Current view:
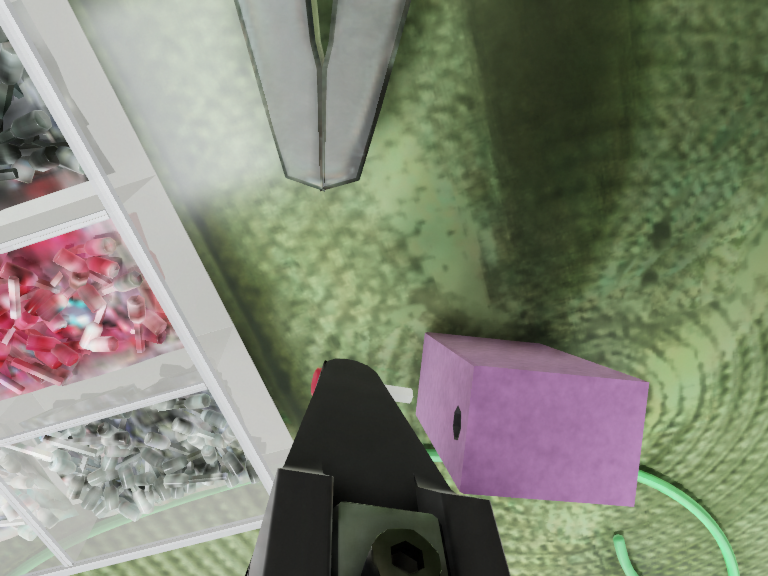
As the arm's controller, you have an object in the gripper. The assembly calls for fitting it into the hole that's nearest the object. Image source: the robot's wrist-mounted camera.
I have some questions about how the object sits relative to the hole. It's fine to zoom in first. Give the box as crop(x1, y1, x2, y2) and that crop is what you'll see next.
crop(290, 310, 500, 520)
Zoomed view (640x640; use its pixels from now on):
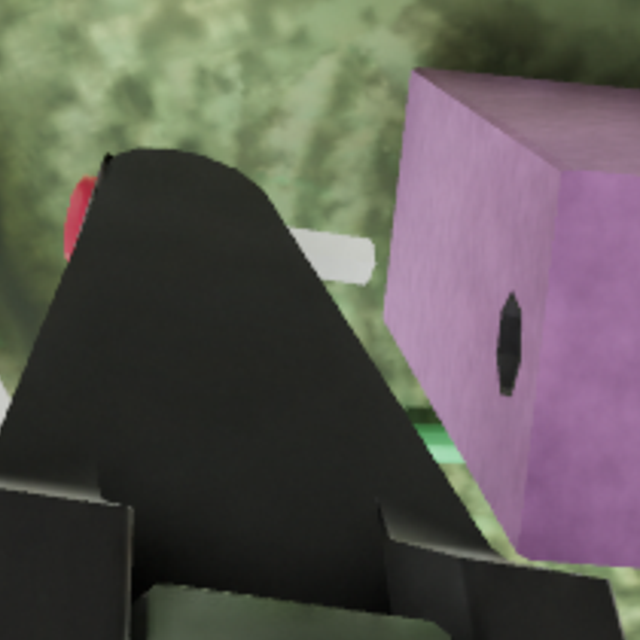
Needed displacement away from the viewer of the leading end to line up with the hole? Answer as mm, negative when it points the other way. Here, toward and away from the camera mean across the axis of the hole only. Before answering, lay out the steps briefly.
Leading end at [368, 264], hole at [509, 345]
Gap along the axis ≈ 8.1 mm
Pushed straight in, it lands at [523, 278]
Its miss has a component of 10.7 px toward the viewer
Scale that way ≈ 4.64 px/mm
Offset = 10.7 / 4.64 = 2.3 mm
Answer: 2.3
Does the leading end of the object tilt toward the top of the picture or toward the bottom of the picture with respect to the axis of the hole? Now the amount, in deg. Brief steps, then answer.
Leading end at [368, 264]
10 mm back along its center line: [180, 237]
If it were straight, that would be at [173, 246]
The difference has a component of 8.9 px toward the top of the picture
At about 20.33 px/mm, that's 8.9 / 20.33 = 0.4 mm
Its rear end leans asin(0.4 / 10) = 2° that way, so its leading end points toward the bottom of the picture
Answer: 2° down
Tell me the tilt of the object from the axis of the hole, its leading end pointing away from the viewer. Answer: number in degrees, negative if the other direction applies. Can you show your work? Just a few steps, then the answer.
If it were straight, the object would be seen about 81° from end-on
It's seen about 70° from end-on
Its rear end leans 81 - 70 = 11° toward the viewer, so its leading end points away from the viewer
Answer: 11
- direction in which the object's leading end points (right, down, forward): [0.94, 0.19, 0.28]
